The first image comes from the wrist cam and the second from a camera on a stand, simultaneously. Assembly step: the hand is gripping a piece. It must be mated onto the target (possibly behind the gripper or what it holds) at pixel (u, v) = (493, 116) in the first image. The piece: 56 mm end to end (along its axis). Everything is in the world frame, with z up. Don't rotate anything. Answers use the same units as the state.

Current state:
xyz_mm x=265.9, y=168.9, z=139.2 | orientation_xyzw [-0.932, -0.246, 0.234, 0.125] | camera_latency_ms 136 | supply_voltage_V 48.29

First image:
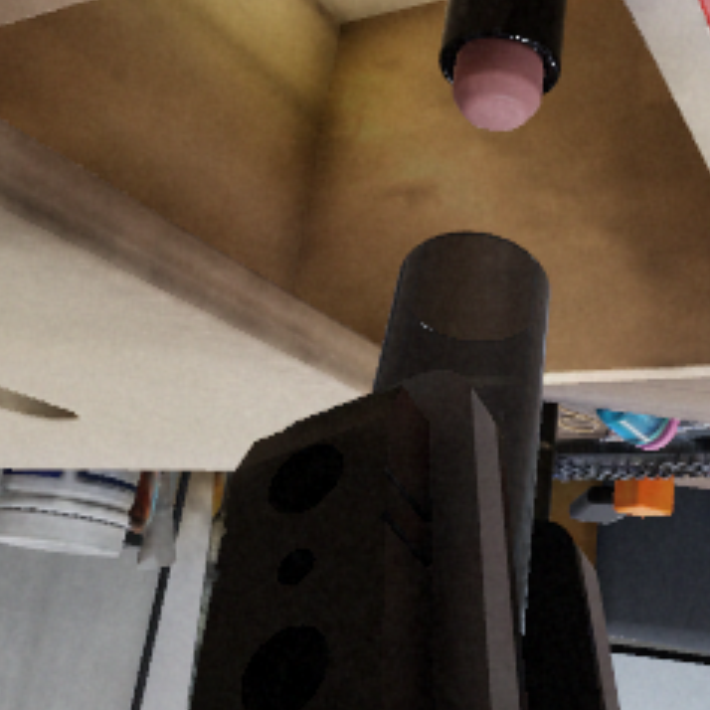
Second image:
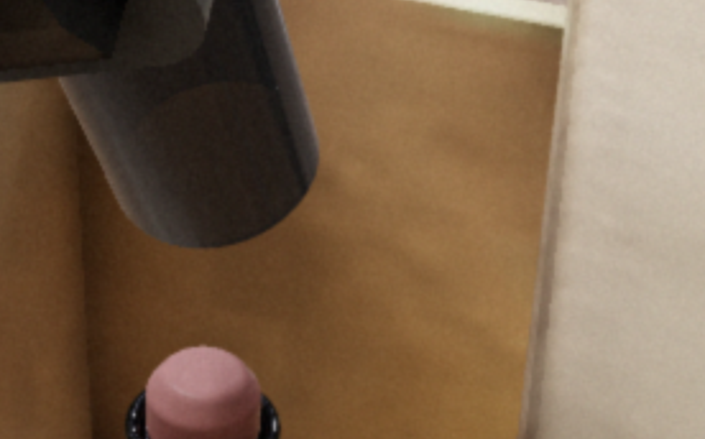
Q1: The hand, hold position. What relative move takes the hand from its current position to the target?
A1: x=0.0, y=0.0, z=0.0

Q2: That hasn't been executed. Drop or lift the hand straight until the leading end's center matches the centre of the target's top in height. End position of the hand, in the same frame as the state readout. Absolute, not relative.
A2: x=265.9, y=168.9, z=115.3
